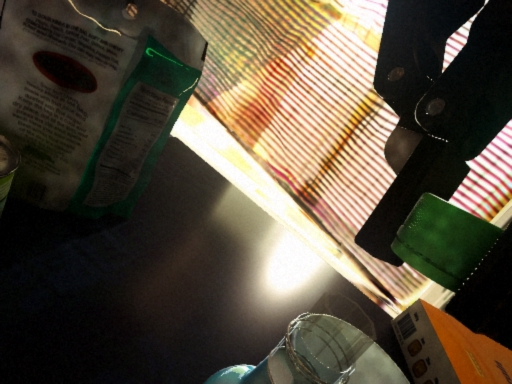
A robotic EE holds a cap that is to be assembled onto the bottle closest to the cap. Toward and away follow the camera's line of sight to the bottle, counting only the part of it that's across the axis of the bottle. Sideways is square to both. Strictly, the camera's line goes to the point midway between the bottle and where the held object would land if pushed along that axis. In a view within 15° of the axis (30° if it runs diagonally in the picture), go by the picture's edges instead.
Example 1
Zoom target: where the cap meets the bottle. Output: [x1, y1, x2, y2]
[272, 144, 512, 384]
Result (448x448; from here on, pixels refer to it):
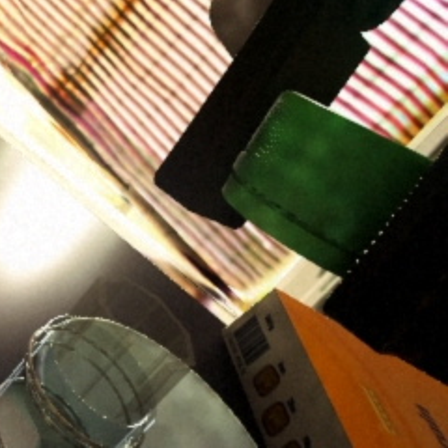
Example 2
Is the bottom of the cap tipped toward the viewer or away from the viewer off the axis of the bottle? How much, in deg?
Toward, 4 degrees
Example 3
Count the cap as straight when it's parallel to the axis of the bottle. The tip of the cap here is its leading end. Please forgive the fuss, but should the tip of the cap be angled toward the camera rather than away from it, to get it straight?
No
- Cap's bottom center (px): (299, 236)
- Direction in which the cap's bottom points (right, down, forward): [-0.43, 0.87, 0.22]
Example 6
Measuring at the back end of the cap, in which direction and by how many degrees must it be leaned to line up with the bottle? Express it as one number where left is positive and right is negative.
-9°
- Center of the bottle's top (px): (145, 318)
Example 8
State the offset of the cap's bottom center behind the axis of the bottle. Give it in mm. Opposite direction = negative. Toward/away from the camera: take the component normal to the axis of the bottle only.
-2
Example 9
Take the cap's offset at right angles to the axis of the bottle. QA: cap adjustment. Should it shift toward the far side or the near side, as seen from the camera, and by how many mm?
Far side, 2 mm
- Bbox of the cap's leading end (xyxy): [220, 189, 386, 293]
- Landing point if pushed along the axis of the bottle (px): (179, 361)
